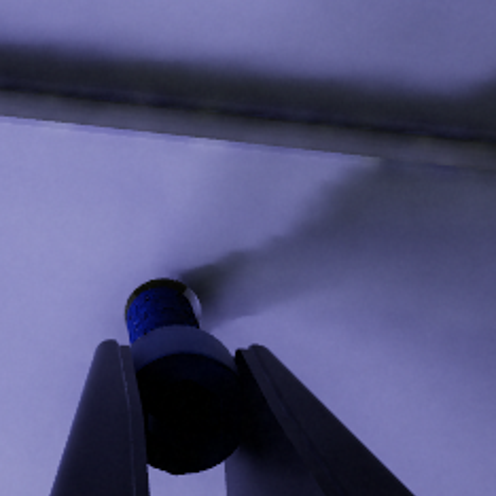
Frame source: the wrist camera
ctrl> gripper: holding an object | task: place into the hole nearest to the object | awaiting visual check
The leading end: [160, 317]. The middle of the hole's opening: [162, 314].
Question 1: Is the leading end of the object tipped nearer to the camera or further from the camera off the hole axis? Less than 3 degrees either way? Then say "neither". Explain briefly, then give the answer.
If it were straight, the object would be seen about 24° from end-on
It's seen about 20° from end-on
Its tail end leans 24 - 20 = 4° nearer to the camera, so its leading end points further from the camera
=> further

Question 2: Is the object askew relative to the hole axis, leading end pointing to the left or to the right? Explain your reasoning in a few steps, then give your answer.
Leading end at [160, 317]
20 mm back along its center line: [174, 382]
If it were straight, that would be at [168, 396]
The difference has a component of 7.0 px to the right
At about 9.81 px/mm, that's 7.0 / 9.81 = 0.7 mm
Its tail end leans asin(0.7 / 20) = 2° that way, so its leading end points to the left
=> left
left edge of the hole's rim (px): [125, 317]
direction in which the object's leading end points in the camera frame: [0.01, -0.26, 0.97]
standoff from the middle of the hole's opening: 1.4 mm
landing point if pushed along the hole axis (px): [159, 313]
